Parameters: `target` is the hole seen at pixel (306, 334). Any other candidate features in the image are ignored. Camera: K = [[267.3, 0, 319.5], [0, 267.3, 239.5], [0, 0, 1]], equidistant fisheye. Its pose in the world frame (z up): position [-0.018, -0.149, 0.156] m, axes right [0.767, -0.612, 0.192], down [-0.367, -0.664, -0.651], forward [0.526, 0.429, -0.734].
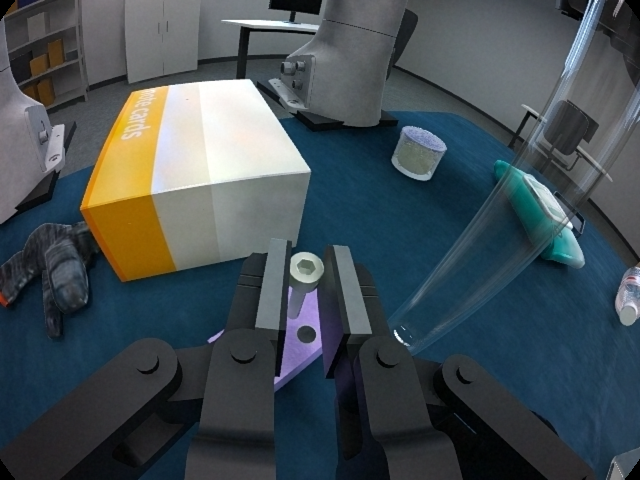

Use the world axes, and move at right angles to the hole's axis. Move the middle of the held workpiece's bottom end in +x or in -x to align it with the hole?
+x
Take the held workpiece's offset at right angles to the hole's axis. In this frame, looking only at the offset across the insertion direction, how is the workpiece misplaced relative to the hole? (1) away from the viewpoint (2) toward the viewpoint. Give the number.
1
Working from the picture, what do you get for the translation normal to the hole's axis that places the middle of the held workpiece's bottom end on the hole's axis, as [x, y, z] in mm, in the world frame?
[4.3, -8.3, 0.0]
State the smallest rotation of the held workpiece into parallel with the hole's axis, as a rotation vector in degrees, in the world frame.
[-3, 3, 0]
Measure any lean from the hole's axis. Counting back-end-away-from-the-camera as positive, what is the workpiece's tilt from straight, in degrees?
-3.9 degrees
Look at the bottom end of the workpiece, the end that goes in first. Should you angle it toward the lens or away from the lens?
toward
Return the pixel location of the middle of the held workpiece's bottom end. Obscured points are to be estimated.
[292, 314]
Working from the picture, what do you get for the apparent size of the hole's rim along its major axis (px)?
19 px
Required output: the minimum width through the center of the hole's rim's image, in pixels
17 px
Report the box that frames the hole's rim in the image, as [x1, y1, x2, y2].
[297, 325, 316, 343]
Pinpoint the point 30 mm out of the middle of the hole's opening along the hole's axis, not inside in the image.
[317, 307]
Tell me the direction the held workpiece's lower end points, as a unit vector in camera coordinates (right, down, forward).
[-0.19, 0.60, 0.78]
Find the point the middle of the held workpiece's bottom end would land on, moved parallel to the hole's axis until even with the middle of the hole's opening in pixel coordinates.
[289, 325]
